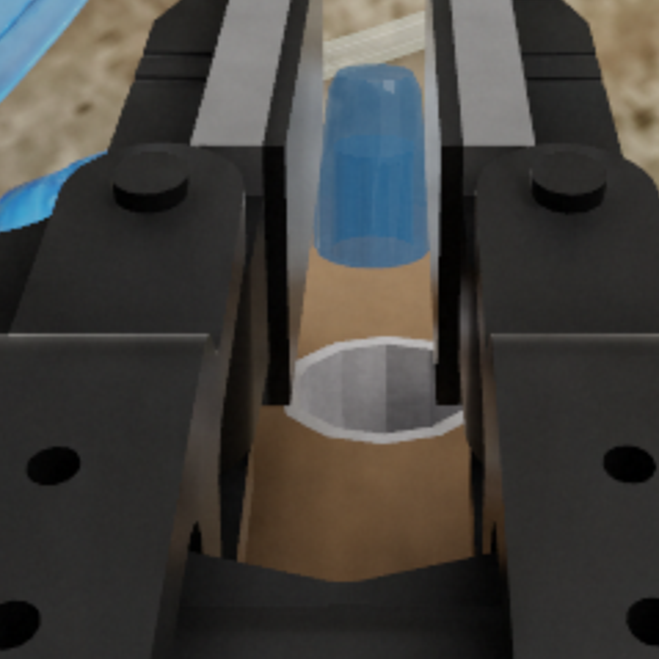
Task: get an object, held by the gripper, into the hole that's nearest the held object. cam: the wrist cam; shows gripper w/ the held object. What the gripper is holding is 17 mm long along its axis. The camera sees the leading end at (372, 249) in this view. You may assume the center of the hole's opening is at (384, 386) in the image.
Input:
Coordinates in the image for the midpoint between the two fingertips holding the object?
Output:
(372, 73)
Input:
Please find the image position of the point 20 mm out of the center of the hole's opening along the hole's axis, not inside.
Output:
(383, 187)
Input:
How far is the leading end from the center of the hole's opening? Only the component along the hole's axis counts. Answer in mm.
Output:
13.9 mm
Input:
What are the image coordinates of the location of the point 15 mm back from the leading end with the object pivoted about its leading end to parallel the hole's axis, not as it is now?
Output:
(371, 96)
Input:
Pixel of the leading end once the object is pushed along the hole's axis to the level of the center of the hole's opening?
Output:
(373, 387)
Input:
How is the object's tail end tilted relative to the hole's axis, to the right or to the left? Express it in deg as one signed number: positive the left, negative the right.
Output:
-1
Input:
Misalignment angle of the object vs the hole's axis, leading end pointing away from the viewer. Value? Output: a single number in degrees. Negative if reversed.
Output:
-4
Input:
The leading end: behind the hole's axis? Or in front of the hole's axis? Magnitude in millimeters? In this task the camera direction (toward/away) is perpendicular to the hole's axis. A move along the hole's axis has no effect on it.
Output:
In front, 0.2 mm
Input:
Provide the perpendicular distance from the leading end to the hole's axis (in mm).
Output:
1.1 mm
